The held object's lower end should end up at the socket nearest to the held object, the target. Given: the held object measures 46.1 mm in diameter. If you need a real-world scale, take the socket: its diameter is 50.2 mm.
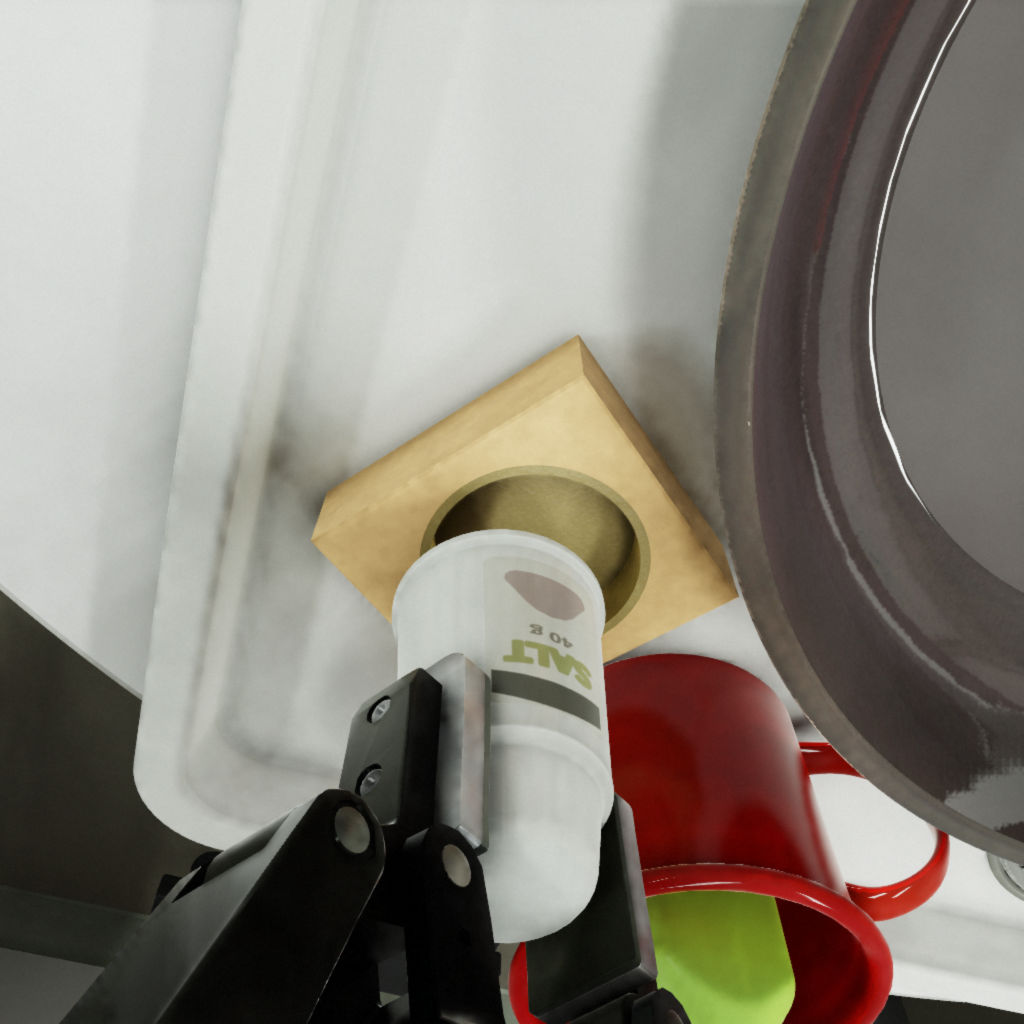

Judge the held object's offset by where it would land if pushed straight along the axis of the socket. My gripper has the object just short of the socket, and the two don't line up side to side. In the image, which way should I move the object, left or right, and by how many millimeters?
Right, 8.2 mm
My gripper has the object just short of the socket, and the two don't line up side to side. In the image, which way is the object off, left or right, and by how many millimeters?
Left, 8.2 mm
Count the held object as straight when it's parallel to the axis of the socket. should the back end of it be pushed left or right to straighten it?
left
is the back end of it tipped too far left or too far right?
right
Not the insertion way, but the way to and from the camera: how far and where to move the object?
2.1 mm farther from the camera
